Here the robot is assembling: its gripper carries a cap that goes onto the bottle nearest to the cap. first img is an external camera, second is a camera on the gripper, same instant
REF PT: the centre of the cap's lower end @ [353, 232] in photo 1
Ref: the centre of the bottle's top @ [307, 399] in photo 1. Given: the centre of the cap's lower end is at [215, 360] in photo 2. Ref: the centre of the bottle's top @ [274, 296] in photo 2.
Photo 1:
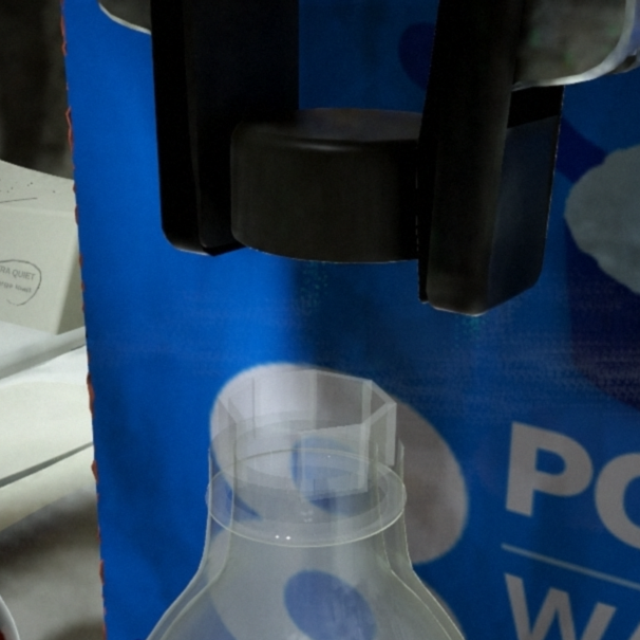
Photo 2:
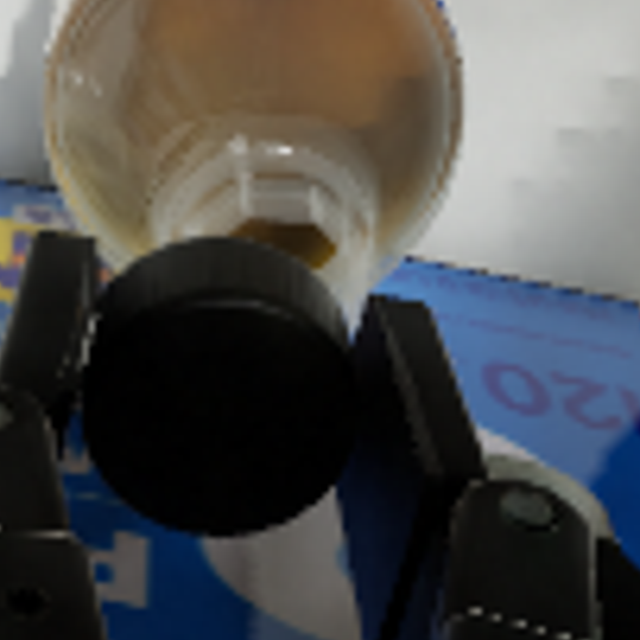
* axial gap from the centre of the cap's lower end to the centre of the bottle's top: 25.6 mm
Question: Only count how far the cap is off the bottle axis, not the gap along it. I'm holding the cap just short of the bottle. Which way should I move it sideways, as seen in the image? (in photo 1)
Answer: Left.
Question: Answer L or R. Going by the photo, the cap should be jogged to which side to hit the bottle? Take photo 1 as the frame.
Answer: L
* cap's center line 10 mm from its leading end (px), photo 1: [353, 151]
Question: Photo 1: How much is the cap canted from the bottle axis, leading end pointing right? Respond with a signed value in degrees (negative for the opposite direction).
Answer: 1.4
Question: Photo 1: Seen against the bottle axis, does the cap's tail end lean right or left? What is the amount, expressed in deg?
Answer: 1.4 deg left
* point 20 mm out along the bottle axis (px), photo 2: [283, 374]
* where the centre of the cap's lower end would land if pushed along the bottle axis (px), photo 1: [348, 420]
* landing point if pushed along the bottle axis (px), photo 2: [211, 261]
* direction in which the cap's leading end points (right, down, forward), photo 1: [-0.03, 0.92, 0.38]
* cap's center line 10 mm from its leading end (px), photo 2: [219, 405]
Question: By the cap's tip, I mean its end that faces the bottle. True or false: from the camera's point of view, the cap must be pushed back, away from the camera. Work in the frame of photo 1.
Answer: True
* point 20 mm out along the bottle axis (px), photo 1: [309, 259]
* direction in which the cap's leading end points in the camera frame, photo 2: [0.04, -0.33, 0.94]
